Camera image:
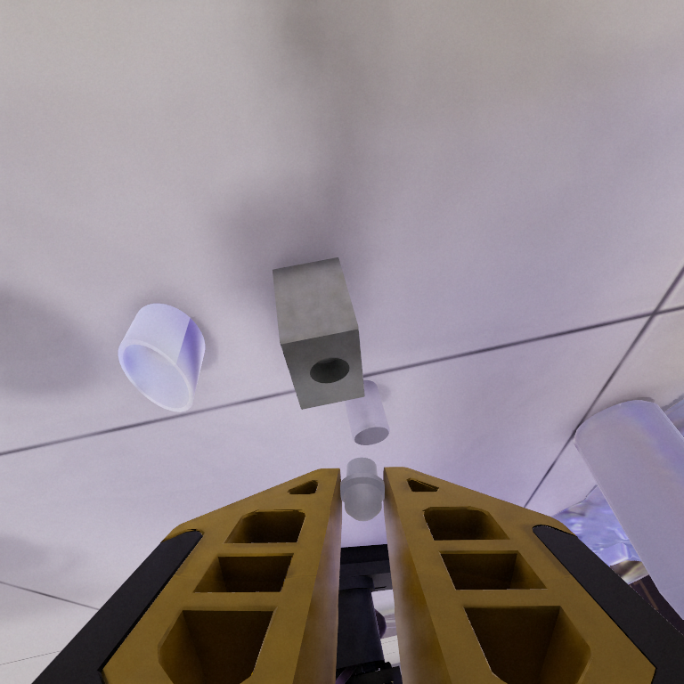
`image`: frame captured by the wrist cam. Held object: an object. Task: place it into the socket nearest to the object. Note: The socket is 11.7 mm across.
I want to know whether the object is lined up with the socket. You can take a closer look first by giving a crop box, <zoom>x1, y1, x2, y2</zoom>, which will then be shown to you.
<zoom>210, 340, 480, 610</zoom>
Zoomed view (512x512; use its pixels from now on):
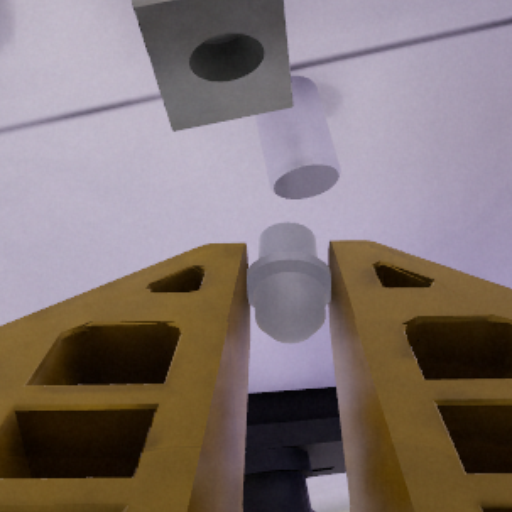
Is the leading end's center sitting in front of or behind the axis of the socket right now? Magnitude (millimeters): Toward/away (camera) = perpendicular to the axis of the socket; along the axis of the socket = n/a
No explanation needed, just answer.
behind, 0.5 mm
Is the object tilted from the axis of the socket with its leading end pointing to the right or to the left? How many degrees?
right, 8°
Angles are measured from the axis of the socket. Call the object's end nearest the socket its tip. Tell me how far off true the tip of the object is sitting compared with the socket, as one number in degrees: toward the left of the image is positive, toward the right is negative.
-8°
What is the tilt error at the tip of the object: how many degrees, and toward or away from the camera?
17° away from the camera
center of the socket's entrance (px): [227, 58]
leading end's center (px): [287, 242]
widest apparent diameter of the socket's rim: 76 px
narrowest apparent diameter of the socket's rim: 46 px
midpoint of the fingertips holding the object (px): [288, 277]
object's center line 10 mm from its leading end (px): [289, 310]
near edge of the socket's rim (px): [221, 34]
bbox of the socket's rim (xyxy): [189, 33, 264, 81]
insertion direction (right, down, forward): [-0.18, -0.73, 0.66]
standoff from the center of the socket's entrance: 30.7 mm
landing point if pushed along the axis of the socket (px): [246, 56]
